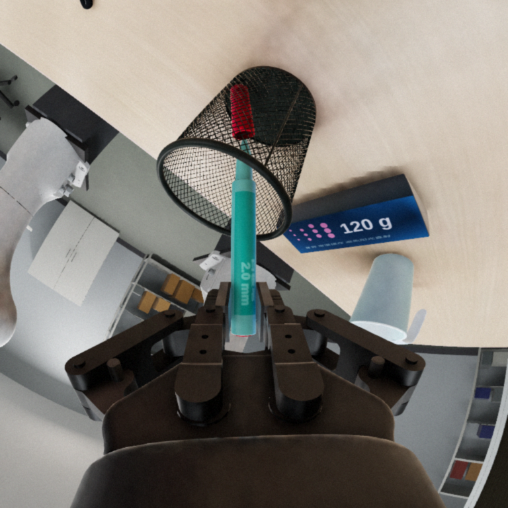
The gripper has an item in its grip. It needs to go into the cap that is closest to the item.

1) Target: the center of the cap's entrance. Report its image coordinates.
x=243, y=135
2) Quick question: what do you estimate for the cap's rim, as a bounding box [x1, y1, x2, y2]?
[234, 131, 253, 139]
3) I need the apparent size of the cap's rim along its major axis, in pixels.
19 px
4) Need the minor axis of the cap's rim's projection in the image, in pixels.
8 px
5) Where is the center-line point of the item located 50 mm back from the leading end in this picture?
x=243, y=203
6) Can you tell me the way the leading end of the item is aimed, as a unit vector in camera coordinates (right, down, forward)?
[0.00, -0.99, 0.10]
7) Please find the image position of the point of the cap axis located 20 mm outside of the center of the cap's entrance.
x=246, y=160
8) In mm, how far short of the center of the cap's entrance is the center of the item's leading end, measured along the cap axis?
3.3 mm
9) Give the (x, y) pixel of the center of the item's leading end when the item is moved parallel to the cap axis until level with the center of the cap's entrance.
x=244, y=135
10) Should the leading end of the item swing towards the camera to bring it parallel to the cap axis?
Yes
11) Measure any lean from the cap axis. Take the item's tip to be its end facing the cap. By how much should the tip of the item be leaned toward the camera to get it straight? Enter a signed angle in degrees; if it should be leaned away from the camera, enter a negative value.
7°
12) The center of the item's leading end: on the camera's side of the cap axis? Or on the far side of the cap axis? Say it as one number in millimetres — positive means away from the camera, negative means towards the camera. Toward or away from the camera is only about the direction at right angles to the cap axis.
+0.4
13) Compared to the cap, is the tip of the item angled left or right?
Right.
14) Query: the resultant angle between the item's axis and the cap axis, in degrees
9 degrees
